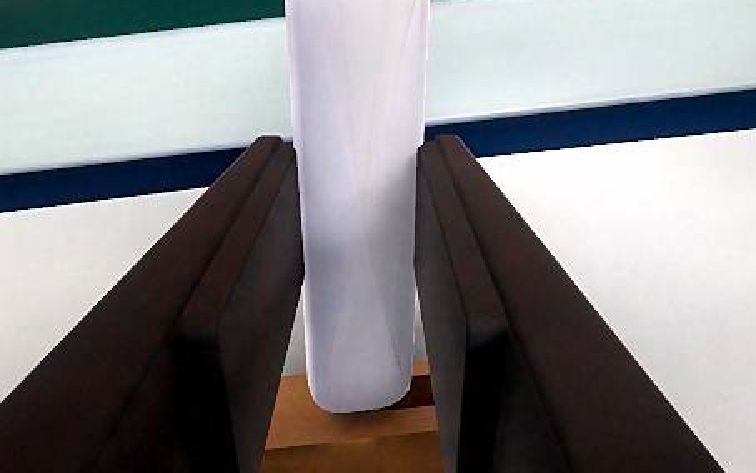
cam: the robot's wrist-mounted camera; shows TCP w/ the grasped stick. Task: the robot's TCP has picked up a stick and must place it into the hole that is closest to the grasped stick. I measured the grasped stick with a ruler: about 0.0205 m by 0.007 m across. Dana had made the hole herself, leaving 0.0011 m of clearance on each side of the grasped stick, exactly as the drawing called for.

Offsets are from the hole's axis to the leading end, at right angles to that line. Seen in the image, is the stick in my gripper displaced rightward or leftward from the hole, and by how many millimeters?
Leftward, 15.0 mm
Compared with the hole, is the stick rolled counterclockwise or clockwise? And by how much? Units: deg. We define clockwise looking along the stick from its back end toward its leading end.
8 degrees counterclockwise
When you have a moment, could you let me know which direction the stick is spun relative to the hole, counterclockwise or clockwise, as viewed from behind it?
Counterclockwise
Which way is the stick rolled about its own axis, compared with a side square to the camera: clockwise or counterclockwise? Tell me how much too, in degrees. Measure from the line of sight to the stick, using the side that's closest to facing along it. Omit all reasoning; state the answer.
5 degrees counterclockwise
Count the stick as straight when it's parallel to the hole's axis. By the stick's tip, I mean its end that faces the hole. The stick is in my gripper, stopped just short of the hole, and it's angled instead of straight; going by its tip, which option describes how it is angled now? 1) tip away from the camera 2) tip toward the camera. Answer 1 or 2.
1
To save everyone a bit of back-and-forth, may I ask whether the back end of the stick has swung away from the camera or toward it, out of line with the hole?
Toward
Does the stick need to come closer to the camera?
No.
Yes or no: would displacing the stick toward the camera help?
No
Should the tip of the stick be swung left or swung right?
It should be swung right.
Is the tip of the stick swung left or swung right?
It's swung left.
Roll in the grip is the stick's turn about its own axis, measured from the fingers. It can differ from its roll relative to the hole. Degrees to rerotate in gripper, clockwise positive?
+7°
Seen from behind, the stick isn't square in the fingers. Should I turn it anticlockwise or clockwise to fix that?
clockwise
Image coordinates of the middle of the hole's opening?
(433, 388)
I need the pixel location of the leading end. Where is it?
(361, 400)
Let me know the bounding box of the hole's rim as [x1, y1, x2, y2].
[379, 368, 487, 409]
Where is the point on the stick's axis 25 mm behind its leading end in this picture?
(360, 299)
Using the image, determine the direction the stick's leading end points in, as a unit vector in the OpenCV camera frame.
[-0.01, 0.94, 0.34]
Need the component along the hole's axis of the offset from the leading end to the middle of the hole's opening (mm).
1.1
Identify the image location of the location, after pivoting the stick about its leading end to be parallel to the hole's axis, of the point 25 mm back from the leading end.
(345, 285)
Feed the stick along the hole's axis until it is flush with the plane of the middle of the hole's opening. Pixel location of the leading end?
(361, 405)
